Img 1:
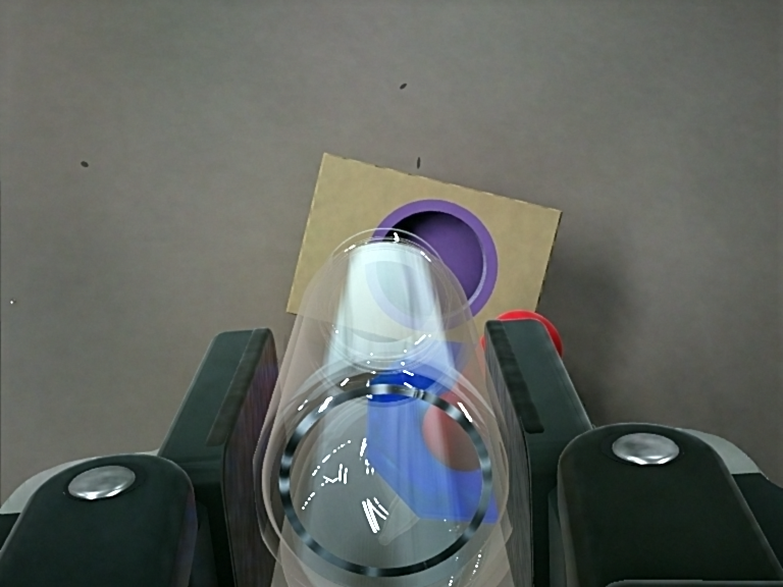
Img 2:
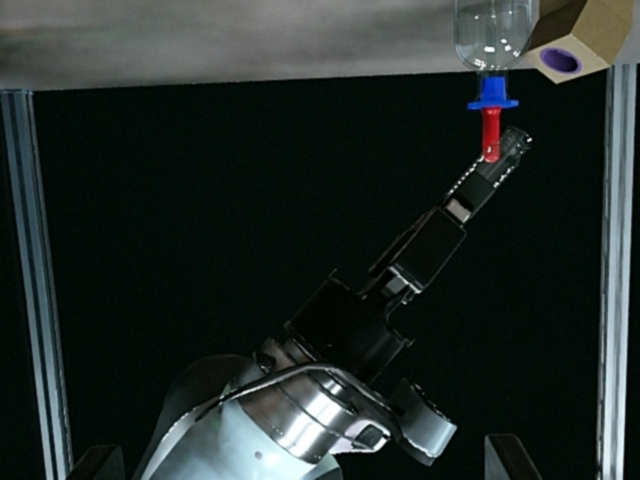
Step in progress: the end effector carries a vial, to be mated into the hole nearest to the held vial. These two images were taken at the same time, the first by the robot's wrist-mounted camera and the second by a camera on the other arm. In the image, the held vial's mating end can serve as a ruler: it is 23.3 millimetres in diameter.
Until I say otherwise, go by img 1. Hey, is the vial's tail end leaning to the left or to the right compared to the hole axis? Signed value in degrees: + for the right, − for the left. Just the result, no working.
3.3

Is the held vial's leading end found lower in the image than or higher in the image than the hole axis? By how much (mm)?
2 mm lower

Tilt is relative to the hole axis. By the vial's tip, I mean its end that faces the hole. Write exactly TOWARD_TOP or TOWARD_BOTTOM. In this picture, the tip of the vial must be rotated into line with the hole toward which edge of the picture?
TOWARD_BOTTOM

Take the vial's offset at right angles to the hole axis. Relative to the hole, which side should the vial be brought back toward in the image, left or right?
Right

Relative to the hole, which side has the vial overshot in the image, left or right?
Left

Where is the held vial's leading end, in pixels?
(384, 291)

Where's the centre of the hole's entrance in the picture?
(431, 266)

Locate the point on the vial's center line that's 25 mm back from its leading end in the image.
(384, 337)

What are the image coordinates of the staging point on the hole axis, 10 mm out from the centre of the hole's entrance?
(431, 267)

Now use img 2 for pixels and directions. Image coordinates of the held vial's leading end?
(520, 135)

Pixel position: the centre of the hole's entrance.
(560, 61)

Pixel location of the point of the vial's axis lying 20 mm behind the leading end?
(503, 155)

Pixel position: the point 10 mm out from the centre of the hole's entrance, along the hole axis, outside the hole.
(554, 71)

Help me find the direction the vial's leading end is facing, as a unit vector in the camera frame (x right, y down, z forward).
[0.66, -0.75, 0.05]

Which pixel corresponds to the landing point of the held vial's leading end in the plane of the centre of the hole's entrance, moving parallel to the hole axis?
(562, 56)

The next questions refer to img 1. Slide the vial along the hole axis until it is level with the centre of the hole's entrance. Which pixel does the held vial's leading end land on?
(400, 273)
